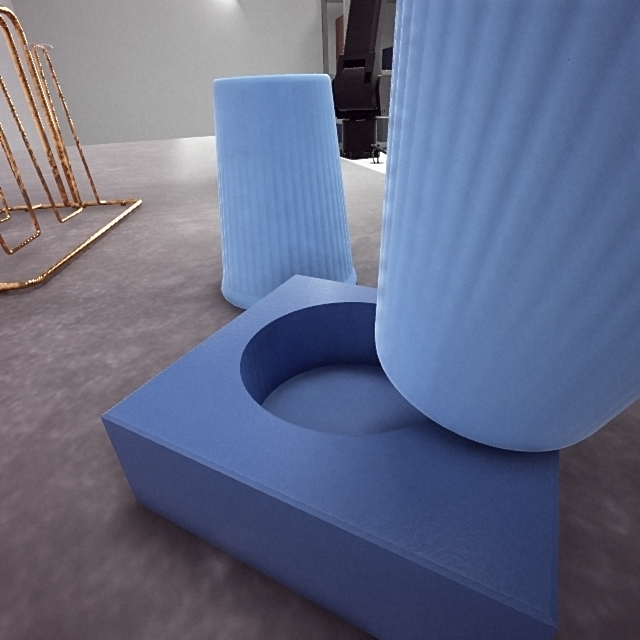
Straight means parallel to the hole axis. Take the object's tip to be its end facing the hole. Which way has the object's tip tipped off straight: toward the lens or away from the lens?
Away from the lens, by 9°.
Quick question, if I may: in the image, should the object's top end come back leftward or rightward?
It should come back 9° leftward.
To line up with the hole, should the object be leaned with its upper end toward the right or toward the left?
Its upper end should be leaned toward the left.
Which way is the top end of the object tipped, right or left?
It's tipped right.
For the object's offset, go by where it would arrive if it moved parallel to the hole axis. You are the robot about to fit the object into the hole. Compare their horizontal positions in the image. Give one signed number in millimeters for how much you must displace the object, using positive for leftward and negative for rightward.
+34.3 mm
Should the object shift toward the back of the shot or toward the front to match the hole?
Toward the back
